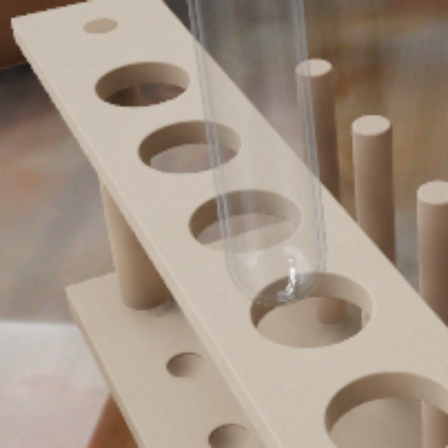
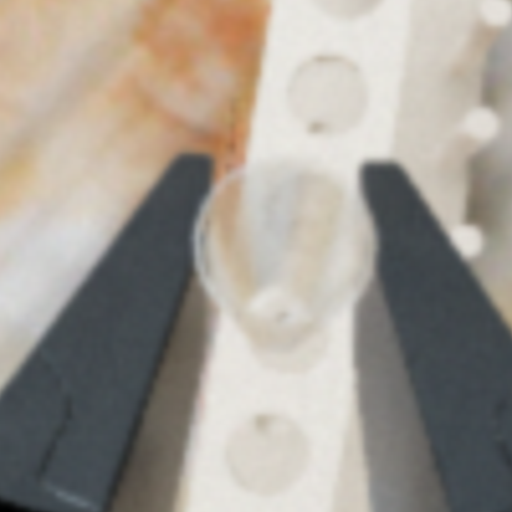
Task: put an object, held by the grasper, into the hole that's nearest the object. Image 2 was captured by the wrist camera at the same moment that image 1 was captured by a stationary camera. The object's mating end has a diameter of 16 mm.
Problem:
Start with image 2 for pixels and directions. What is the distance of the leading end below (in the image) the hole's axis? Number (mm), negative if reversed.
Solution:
-4

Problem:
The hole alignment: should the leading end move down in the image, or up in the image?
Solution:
Down

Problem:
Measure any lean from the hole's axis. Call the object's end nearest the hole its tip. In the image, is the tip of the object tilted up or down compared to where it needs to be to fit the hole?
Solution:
down

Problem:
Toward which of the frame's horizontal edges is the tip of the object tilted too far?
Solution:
Toward the bottom edge

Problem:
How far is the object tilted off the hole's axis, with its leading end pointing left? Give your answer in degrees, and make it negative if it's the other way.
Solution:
1

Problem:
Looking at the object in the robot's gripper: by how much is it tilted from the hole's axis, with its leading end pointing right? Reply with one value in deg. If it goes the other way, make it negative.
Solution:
-1

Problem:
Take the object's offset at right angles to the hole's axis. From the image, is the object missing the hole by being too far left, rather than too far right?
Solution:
Yes

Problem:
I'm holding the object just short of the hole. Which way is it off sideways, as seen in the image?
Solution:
Left.
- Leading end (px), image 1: (281,297)
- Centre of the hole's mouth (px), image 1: (312,308)
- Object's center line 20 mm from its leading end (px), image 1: (268,189)
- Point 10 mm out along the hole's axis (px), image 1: (308,257)
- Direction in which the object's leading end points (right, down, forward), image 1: [0.05, 0.85, 0.53]
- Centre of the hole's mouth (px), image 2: (290,335)
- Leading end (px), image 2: (275,319)
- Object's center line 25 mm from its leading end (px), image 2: (276,315)
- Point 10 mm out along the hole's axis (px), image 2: (290,336)
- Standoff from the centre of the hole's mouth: 1 mm
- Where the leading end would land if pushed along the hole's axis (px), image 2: (275,319)
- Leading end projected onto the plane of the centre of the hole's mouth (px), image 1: (281,304)

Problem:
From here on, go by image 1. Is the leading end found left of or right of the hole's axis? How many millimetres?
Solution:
5 mm left

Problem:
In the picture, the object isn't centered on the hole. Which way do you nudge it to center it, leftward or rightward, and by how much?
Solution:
Rightward, 5 mm

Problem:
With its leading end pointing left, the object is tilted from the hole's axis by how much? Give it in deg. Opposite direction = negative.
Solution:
-1
